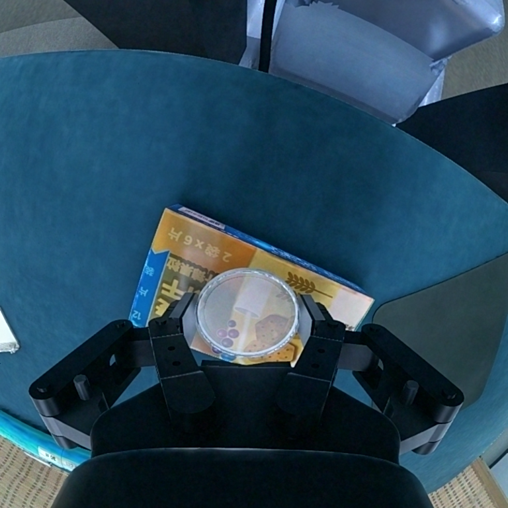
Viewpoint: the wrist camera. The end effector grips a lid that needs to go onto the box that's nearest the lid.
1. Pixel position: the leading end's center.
(247, 315)

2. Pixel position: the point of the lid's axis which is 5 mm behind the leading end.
(247, 320)

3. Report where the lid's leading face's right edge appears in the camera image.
(298, 314)

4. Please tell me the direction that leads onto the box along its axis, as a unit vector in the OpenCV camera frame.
[-0.03, -0.29, 0.96]

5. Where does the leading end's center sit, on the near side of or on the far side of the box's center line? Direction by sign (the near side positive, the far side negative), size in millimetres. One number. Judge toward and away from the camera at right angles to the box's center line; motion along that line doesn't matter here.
9

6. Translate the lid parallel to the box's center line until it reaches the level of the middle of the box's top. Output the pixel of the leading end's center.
(247, 303)

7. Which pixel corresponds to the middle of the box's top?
(249, 315)
